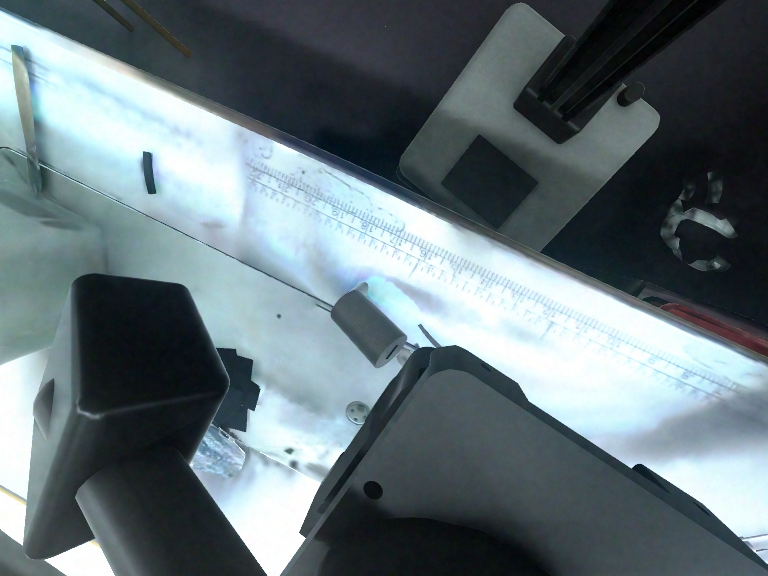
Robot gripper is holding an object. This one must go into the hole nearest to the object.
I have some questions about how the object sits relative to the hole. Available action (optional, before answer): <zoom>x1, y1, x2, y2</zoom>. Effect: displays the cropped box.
<zoom>360, 310, 460, 410</zoom>
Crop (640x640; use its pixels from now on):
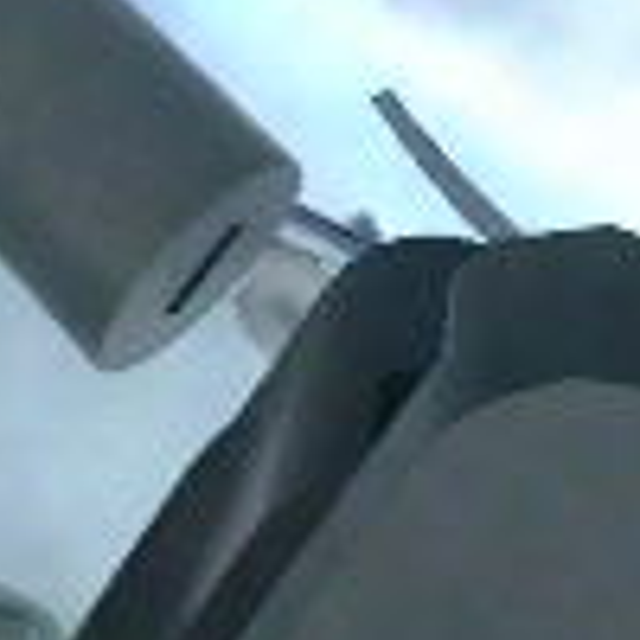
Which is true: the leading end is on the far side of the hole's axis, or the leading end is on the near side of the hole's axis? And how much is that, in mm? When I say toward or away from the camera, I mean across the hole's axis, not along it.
Can't tell exactly from this view: somewhere between 5.0 mm to the near side and 6.0 mm to the far side. A closer look or another angle would help.
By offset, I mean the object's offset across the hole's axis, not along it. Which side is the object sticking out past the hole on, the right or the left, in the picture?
right
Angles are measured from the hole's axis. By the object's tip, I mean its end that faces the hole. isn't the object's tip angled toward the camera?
no
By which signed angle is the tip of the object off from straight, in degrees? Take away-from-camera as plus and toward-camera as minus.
+6°
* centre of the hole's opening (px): (203, 269)
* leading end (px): (254, 270)
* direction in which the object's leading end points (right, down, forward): [-0.66, -0.54, 0.52]
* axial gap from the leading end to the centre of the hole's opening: 3.8 mm
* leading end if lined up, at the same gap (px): (229, 296)
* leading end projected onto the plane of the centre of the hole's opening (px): (228, 243)
